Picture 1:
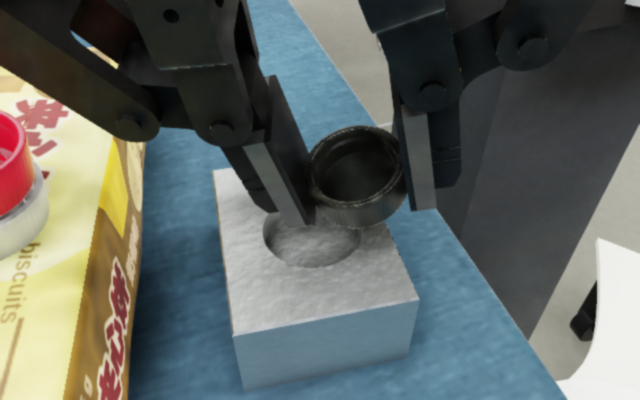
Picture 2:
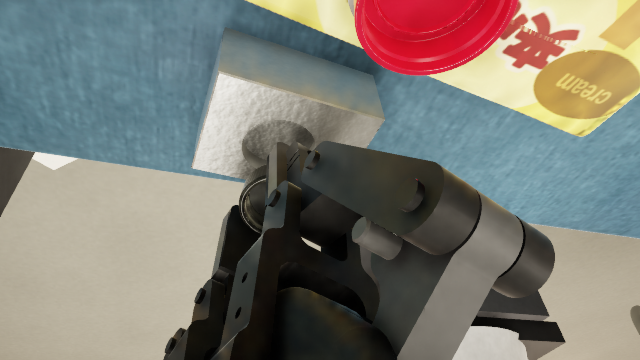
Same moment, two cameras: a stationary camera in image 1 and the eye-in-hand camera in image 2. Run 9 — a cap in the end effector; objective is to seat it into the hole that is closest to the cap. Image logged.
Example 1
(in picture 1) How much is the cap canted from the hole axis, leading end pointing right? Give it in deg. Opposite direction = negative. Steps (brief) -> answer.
Leading end at (361, 189)
10 mm back along its center line: (354, 168)
If it were straight, that would be at (363, 161)
The difference has a component of 8.8 px left
At about 3.73 px/mm, that's 8.8 / 3.73 = 2.4 mm
Its rear end leans asin(2.4 / 10) = 14° that way, so its leading end points right
Answer: +14
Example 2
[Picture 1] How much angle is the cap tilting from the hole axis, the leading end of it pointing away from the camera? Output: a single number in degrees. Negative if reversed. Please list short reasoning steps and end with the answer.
If it were straight, the cap would be seen about 48° from end-on
It's seen about 36° from end-on
Its rear end leans 48 - 36 = 12° closer to the camera, so its leading end points farther from the camera
Answer: +12
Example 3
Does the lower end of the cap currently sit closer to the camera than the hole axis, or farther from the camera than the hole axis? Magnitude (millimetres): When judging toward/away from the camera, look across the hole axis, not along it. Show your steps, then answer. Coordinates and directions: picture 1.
Picture 1: leading end at (361, 189), hole at (312, 228)
Picture 2: leading end at (277, 192), hole at (279, 148)
Let g be the gap along the axis, d the offset away from picture 1's camera, and s the offset to the right in picture 1
s ≈ 13.4 mm
In picture 1 it looks 10.9 mm out along the axis: 0.68 g + 0.73 d - 0.05 s = 10.9
In picture 2 it looks -0.9 mm across the axis (right is positive): 0.82 d - 0.57 s = -0.9
Solving: g = 8.2 mm, d = 8.2 mm
Answer: farther, 8.2 mm
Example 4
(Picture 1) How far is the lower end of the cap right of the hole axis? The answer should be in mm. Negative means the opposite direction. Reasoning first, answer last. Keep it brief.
Leading end at (361, 189), hole at (312, 228)
Gap along the axis ≈ 8.3 mm
Pushed straight in, it lands at (359, 210)
Its miss has a component of 46.6 px right
Scale that way ≈ 3.47 px/mm
Offset = 46.6 / 3.47 = 13.4 mm
Answer: +13.4
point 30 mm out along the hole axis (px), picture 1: (311, 144)
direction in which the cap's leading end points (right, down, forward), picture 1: [0.25, 0.54, 0.81]
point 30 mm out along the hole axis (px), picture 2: (279, 209)
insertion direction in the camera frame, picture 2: [-0.07, -0.73, 0.68]
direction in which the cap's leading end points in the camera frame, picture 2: [-0.04, -0.48, 0.88]
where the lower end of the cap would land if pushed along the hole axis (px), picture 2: (277, 176)
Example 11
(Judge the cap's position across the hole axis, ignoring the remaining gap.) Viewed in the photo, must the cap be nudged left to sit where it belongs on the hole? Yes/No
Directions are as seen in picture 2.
No
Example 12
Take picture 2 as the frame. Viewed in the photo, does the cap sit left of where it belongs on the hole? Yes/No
Yes
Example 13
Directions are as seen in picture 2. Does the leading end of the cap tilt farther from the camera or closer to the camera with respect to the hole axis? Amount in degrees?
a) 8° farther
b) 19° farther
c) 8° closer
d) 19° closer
b
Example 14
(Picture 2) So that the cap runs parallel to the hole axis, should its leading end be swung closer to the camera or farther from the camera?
closer
